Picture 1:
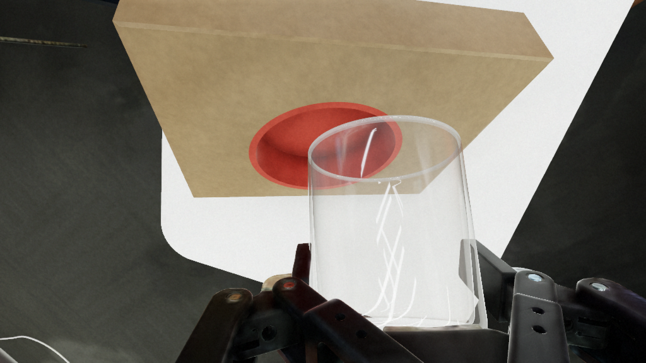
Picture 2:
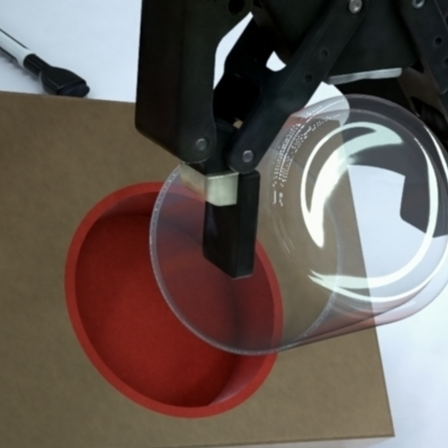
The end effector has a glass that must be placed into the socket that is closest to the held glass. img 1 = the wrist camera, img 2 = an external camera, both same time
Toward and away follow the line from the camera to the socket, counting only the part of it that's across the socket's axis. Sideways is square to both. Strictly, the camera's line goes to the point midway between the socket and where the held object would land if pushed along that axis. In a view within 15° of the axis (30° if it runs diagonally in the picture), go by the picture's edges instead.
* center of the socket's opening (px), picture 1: [326, 155]
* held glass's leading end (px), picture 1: [381, 153]
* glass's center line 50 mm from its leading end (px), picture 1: [388, 245]
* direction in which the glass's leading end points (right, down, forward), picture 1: [-0.01, -0.94, 0.33]
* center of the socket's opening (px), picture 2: [178, 297]
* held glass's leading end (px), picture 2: [247, 247]
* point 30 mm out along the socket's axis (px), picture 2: [219, 272]
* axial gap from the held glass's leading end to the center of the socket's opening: 10 mm
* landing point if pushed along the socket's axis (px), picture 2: [234, 255]
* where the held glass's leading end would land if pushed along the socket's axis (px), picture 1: [377, 139]
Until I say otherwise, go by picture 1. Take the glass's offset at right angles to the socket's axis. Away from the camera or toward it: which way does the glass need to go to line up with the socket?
away
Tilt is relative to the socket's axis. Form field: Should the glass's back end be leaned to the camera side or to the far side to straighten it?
The back end should be leaned 8° to the camera side.
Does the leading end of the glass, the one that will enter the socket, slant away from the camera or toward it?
toward
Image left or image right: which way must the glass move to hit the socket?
Image left
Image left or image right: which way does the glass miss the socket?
Image right
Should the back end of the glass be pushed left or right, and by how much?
Right, 7°
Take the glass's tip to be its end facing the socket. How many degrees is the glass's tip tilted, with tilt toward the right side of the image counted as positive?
7°
